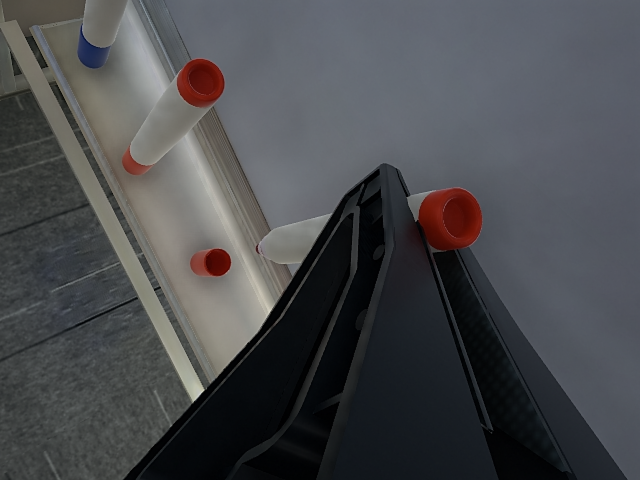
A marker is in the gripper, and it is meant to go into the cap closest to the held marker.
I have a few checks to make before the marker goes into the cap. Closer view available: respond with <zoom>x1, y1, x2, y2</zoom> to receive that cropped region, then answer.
<zoom>170, 200, 310, 340</zoom>
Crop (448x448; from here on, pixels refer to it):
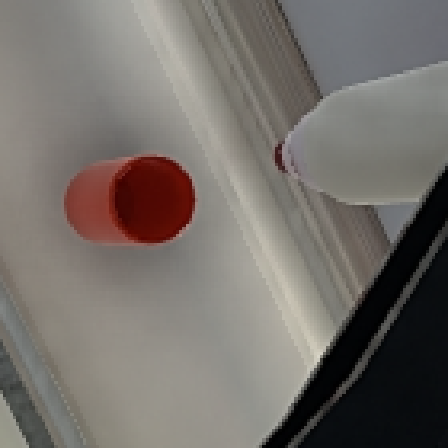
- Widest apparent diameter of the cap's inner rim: 76 px
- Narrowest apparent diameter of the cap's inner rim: 74 px
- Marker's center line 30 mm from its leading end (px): (400, 139)
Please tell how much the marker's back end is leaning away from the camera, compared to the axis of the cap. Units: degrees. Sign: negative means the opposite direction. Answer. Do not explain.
0
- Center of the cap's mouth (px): (152, 199)
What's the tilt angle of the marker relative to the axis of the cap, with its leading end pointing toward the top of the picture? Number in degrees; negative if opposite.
-1
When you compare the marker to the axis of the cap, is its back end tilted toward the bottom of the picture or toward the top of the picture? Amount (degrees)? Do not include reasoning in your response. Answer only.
Up, 1 degree
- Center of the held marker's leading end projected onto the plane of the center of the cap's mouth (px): (193, 167)
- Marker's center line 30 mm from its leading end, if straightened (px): (401, 144)
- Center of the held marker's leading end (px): (281, 157)
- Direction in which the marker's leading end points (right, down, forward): [-0.45, 0.07, 0.89]
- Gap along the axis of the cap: 30.3 mm
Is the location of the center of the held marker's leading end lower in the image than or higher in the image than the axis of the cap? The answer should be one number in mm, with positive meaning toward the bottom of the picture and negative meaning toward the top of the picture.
-3.4
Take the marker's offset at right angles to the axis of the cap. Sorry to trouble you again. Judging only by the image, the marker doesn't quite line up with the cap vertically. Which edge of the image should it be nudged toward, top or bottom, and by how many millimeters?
Bottom, 3.4 mm
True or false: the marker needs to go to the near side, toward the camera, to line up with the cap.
True
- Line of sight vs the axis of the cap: 16 degrees
